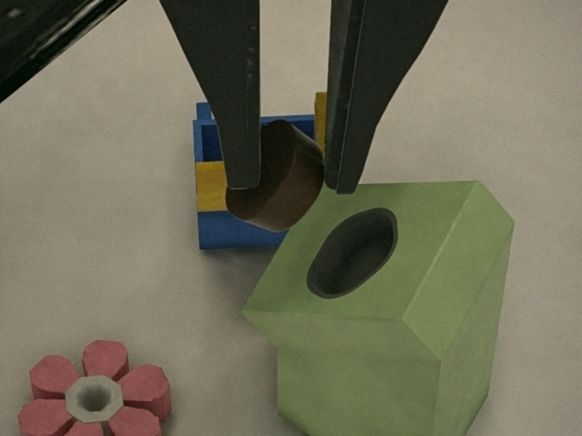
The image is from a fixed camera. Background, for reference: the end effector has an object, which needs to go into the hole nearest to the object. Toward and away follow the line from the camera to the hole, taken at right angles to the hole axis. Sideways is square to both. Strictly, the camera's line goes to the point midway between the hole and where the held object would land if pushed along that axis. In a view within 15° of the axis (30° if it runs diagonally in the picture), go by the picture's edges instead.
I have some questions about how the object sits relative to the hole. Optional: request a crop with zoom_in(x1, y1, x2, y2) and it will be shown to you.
zoom_in(190, 40, 470, 320)
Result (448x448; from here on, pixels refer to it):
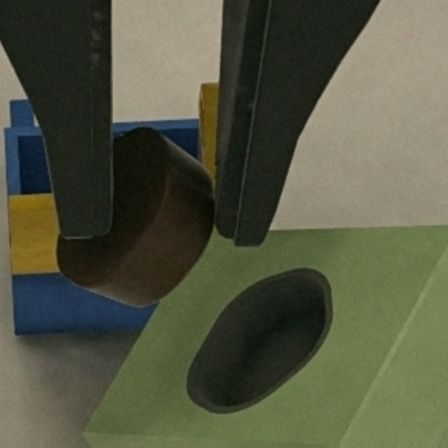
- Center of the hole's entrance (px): (260, 340)
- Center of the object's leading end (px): (183, 245)
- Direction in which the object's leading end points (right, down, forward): [0.75, 0.40, 0.53]
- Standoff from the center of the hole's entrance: 27 mm
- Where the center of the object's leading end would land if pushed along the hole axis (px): (275, 343)
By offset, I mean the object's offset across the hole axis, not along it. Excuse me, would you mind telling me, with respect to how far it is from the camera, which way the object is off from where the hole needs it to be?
Too near the camera
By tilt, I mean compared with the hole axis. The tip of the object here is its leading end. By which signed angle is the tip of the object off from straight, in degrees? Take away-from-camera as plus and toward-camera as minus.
+2.8°
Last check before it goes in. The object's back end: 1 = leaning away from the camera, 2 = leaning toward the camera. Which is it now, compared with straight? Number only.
2
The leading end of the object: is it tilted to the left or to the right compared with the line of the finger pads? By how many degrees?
Right, 51.5°
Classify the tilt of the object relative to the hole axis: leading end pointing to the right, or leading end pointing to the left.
Right
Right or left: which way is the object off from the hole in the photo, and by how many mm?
Right, 1 mm
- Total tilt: 15.7°
